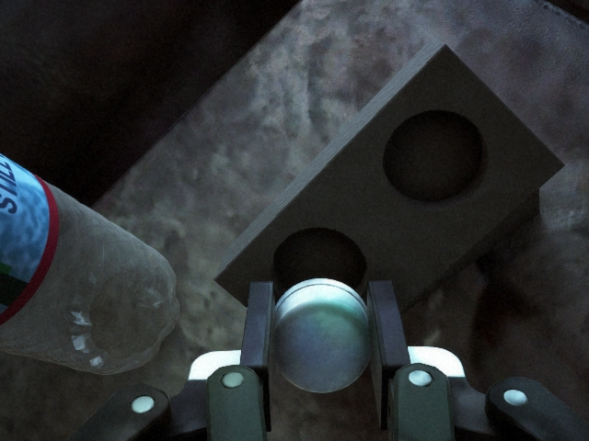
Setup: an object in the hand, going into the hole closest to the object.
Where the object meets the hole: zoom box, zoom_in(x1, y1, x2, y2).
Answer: zoom_in(170, 130, 450, 410)
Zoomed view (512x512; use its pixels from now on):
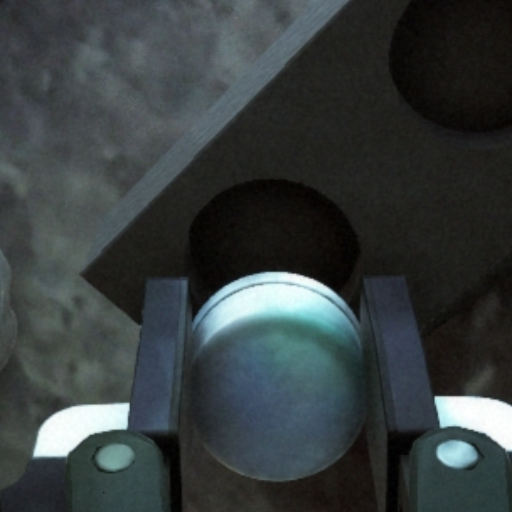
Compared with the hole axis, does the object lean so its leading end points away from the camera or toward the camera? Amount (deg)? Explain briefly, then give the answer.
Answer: If it were straight, the object would be seen about 28° from end-on
It's seen about 22° from end-on
Its rear end leans 28 - 22 = 6° toward the camera, so its leading end points away from the camera
Answer: Away, 6 deg
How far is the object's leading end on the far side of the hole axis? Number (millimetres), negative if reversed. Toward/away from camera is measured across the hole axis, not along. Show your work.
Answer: Leading end at [275, 358], hole at [271, 261]
Gap along the axis ≈ 14.1 mm
Pushed straight in, it lands at [278, 318]
Its miss has a component of 55.8 px away from the camera
Scale that way ≈ 5.38 px/mm
Offset = 55.8 / 5.38 = 10.4 mm
Answer: +10.4
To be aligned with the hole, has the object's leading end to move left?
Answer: Yes
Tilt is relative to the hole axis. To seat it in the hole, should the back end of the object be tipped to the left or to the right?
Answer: left
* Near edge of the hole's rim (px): [278, 178]
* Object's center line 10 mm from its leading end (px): [278, 382]
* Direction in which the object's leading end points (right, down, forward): [0.00, -0.21, 0.98]
